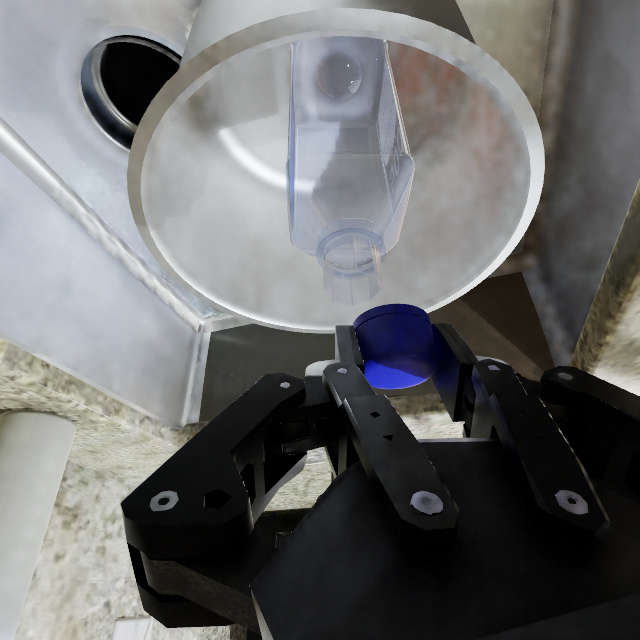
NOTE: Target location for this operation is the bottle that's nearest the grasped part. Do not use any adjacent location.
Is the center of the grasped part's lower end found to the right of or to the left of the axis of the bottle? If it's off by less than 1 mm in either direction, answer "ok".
Right
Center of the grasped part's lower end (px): [390, 326]
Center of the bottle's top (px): [354, 289]
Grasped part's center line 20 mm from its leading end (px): [396, 370]
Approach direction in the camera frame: [-0.02, -0.84, 0.55]
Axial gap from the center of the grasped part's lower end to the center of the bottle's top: 20 mm
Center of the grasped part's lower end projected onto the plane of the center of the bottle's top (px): [385, 287]
